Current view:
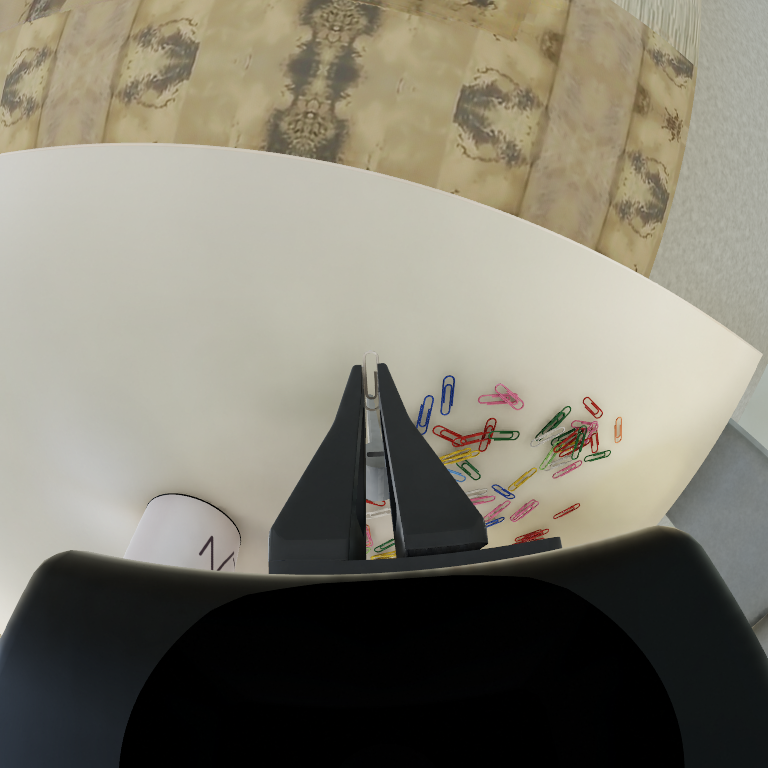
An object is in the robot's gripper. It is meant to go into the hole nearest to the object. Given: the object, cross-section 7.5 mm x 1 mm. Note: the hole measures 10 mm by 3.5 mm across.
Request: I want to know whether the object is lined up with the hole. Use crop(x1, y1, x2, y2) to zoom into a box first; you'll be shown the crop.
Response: crop(290, 320, 450, 480)
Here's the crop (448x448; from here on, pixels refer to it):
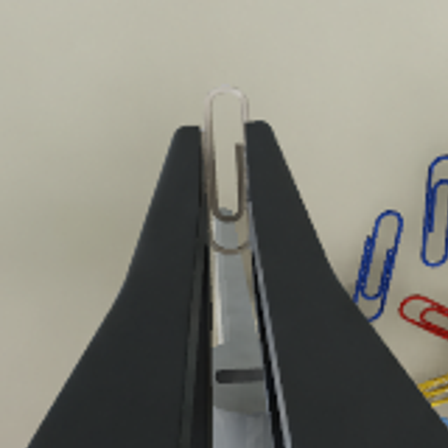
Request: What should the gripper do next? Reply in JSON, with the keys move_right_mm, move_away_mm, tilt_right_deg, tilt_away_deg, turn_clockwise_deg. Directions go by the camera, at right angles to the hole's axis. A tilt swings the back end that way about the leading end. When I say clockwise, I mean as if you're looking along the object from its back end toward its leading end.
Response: {"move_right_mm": 2.1, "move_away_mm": 0.2, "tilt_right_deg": 3, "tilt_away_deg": 0, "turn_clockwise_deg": -4}
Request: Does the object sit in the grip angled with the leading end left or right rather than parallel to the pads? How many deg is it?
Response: 0°
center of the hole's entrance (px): (245, 375)
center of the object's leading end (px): (231, 255)
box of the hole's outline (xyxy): [214, 367, 276, 383]
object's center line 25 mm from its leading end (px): (221, 101)
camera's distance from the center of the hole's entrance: 17.0 cm
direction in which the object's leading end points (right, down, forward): [0.04, 0.88, 0.47]
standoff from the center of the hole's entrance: 23.2 mm
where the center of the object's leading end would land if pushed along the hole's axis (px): (232, 376)
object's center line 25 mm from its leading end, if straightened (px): (231, 101)
